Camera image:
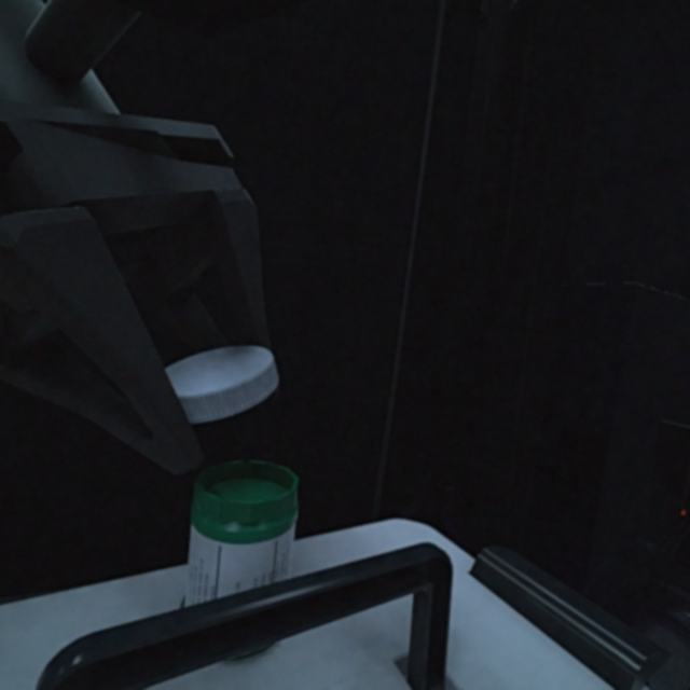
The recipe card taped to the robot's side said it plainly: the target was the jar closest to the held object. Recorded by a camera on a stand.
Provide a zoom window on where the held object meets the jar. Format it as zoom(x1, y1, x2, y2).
zoom(60, 290, 350, 580)
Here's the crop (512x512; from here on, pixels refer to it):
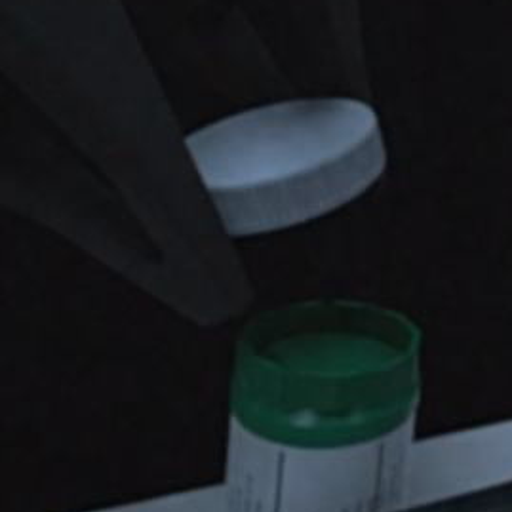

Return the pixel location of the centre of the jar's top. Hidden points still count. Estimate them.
(332, 334)

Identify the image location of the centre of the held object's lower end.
(282, 178)

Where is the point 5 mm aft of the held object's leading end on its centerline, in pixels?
(276, 155)

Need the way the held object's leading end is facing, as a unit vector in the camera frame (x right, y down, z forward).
[0.13, 0.93, 0.34]

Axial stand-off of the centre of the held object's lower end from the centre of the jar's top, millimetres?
29.7 mm

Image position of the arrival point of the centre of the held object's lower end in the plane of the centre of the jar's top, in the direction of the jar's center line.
(270, 323)

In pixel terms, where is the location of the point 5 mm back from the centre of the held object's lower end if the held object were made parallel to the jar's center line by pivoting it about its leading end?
(284, 153)

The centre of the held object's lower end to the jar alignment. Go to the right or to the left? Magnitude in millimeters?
right, 12.2 mm

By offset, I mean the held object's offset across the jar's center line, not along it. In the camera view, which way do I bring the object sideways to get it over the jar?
To the right

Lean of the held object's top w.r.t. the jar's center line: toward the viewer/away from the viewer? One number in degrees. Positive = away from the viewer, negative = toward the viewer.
-13

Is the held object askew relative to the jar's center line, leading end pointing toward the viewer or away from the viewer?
away

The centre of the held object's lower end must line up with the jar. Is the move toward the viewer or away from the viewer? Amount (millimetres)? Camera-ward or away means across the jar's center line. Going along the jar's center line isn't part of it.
toward, 5.0 mm

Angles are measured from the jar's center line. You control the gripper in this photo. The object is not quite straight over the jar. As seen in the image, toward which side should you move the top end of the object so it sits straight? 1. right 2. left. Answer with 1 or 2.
1
